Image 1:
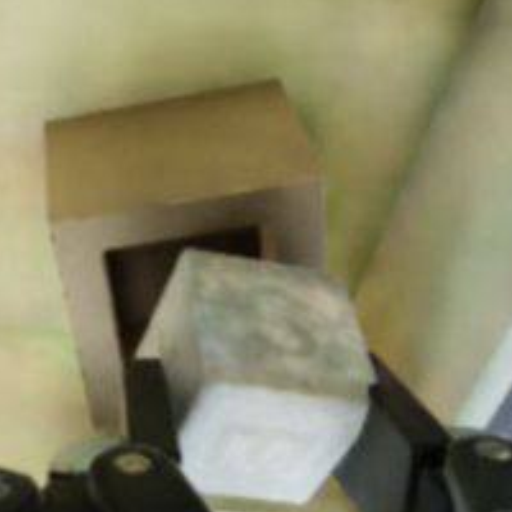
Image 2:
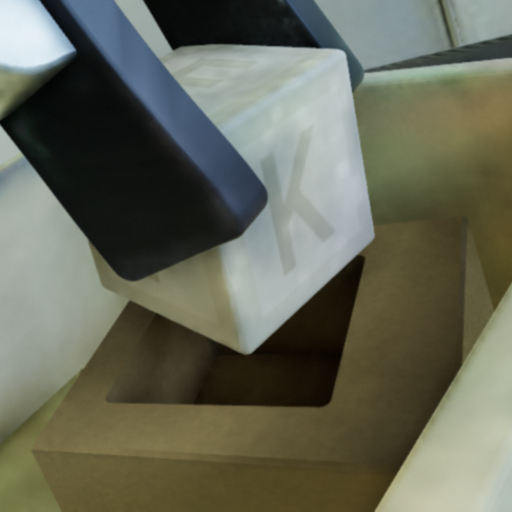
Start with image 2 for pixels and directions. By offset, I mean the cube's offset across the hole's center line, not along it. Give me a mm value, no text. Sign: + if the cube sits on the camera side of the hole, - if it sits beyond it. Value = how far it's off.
-5.9

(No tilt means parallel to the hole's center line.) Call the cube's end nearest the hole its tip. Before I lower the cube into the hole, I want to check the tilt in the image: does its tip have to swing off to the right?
Yes

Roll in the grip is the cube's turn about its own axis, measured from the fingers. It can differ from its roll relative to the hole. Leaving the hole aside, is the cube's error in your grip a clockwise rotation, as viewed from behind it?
Yes

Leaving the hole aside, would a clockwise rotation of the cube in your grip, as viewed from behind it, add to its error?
Yes

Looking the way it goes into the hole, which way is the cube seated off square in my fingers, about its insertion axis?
Clockwise

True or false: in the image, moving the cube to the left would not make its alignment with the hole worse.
True

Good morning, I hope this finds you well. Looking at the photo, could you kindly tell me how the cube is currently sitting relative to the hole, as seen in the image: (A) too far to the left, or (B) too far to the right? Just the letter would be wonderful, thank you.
B

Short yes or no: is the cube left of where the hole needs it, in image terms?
No

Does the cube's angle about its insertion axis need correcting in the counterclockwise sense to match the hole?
Yes.

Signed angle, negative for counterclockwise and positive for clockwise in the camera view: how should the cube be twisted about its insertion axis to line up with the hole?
-24.0°

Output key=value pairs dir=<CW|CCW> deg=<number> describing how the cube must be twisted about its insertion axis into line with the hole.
dir=CCW deg=24.0

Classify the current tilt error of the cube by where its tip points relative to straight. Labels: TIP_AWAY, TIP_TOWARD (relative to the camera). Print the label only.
TIP_AWAY
